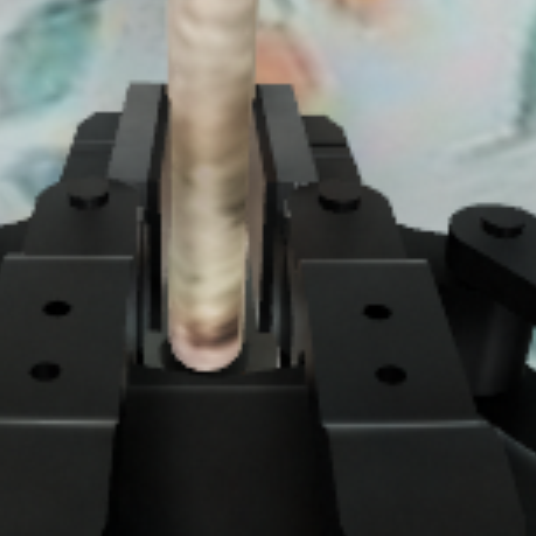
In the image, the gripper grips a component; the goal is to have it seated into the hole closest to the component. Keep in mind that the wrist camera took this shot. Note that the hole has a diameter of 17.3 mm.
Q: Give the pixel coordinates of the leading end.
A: (205,355)
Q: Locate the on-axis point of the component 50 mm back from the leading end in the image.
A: (210,119)
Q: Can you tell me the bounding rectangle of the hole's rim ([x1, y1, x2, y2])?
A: [158, 326, 252, 382]
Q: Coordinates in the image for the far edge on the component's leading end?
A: (206,335)
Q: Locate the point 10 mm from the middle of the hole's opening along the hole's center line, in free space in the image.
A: (205,308)
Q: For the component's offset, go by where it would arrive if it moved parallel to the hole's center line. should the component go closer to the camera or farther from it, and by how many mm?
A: farther from the camera, 4 mm
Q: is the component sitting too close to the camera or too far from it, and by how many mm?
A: too close to the camera, 4 mm
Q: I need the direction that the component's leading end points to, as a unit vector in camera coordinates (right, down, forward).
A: [-0.02, 0.83, 0.56]
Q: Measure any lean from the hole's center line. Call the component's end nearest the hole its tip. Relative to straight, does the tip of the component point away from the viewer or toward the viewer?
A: away
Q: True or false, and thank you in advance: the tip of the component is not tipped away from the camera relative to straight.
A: False
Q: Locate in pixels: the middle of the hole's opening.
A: (205,353)
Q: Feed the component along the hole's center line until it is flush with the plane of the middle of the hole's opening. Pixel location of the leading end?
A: (205,366)
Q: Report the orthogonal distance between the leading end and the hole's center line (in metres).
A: 0.004 m
